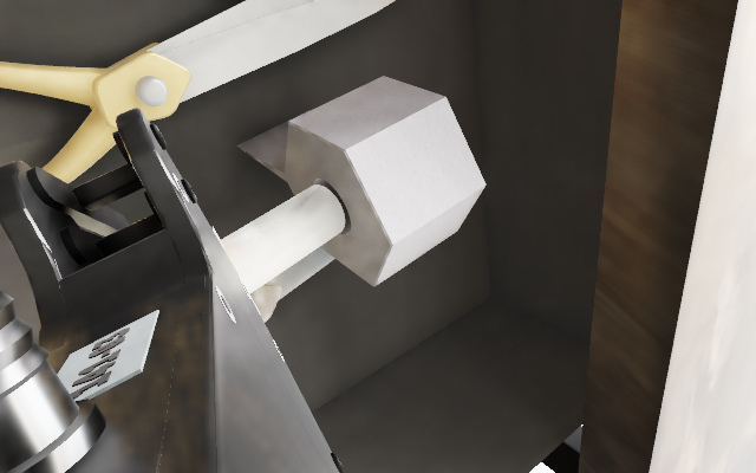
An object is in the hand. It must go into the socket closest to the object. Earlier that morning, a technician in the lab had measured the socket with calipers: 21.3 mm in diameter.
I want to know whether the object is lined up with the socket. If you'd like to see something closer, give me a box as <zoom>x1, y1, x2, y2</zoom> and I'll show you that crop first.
<zoom>200, 80, 410, 290</zoom>
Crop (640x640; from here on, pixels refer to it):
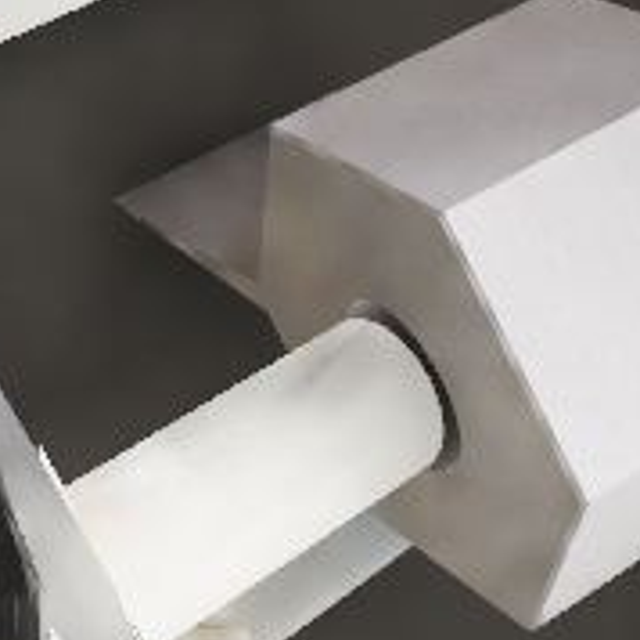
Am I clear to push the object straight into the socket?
Not yet. Swing the object's back end 2° toward the top of the picture and 10° to the far side, pivoting on its leading end. Then guide it straight in.
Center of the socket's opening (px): (402,387)
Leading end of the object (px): (386,393)
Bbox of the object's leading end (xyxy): [330, 318, 444, 466]
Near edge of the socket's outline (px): (436,368)
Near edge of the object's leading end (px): (425,370)
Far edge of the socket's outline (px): (371,405)
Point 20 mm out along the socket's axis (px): (250,475)
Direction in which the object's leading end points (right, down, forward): [0.67, -0.48, 0.57]
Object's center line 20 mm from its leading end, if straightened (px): (234,481)
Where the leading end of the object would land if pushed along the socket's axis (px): (398,386)
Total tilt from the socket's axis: 10°
